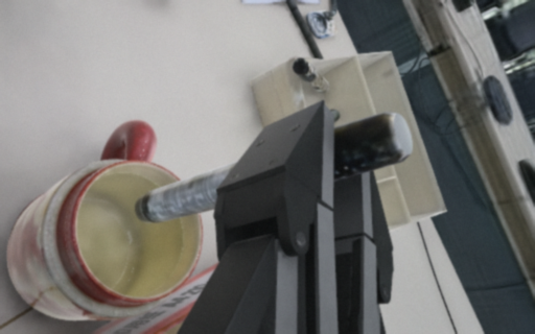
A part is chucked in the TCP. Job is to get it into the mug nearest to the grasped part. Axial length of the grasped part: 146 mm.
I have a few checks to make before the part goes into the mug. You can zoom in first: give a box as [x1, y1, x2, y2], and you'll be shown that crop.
[0, 14, 320, 334]
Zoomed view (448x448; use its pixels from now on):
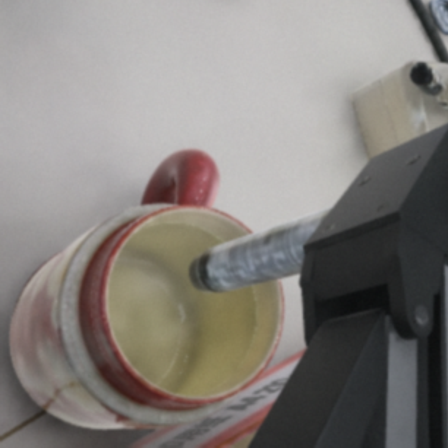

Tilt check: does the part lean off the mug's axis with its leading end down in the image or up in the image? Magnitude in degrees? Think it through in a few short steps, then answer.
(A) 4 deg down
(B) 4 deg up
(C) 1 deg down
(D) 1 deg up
Leading end at (204, 273)
50 mm back along its center line: (286, 250)
If it were straight, that would be at (281, 241)
The difference has a component of 10.3 px down in the image
At about 3.01 px/mm, that's 10.3 / 3.01 = 3.4 mm
Its tail end leans asin(3.4 / 50) = 4° that way, so its leading end points up in the image
Final answer: B

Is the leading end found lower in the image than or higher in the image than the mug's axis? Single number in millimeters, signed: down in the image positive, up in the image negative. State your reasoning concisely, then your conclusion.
Leading end at (204, 273), mug at (204, 299)
Gap along the axis ≈ 4.2 mm
Pushed straight in, it lands at (199, 276)
Its miss has a component of 23.4 px up in the image
Scale that way ≈ 2.53 px/mm
Offset = 23.4 / 2.53 = 9.2 mm
Final answer: -9.2

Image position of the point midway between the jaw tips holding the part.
(442, 180)

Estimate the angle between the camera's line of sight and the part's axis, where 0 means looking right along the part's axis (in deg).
33 deg

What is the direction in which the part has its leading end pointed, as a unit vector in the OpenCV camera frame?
[-0.74, 0.23, 0.63]
